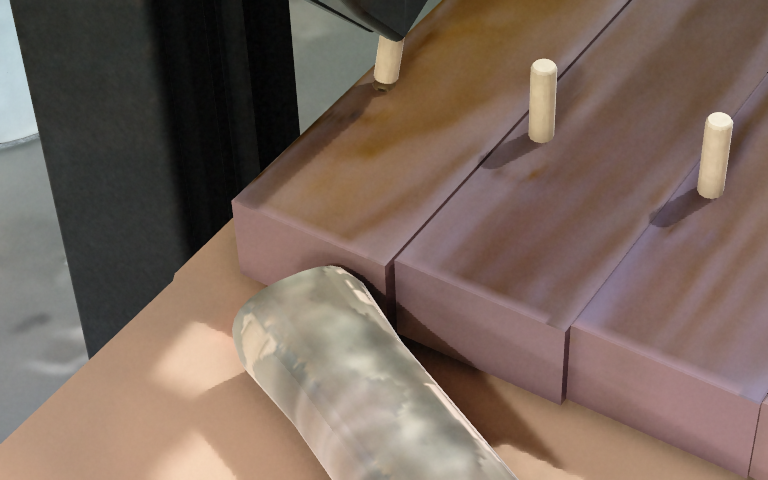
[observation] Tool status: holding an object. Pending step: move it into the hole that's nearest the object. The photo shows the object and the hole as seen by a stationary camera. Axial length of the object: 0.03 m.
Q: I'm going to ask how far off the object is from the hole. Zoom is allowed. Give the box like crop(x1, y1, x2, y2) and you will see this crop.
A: crop(350, 10, 450, 110)
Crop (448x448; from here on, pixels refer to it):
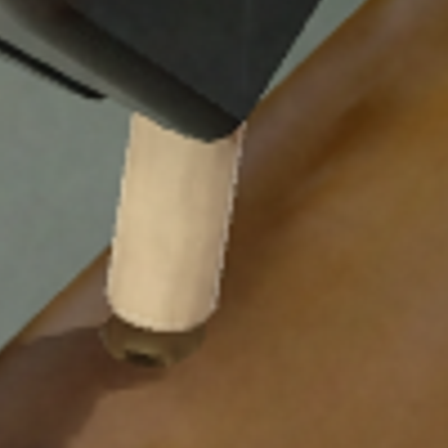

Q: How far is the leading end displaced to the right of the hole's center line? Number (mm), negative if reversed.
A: 0.3

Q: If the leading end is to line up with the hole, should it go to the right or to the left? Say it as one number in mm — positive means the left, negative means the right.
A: 0.3

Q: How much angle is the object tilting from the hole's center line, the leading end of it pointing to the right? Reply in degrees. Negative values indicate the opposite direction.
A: -10

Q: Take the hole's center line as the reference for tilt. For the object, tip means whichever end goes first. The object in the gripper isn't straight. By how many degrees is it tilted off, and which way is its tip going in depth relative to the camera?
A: 14°, tip toward the camera

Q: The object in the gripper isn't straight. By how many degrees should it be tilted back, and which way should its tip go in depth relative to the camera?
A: 14°, tip away from the camera
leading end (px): (158, 312)
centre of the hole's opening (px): (153, 333)
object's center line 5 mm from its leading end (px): (172, 223)
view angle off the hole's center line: 52 deg
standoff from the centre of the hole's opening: 1.7 mm
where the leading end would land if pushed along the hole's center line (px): (159, 337)
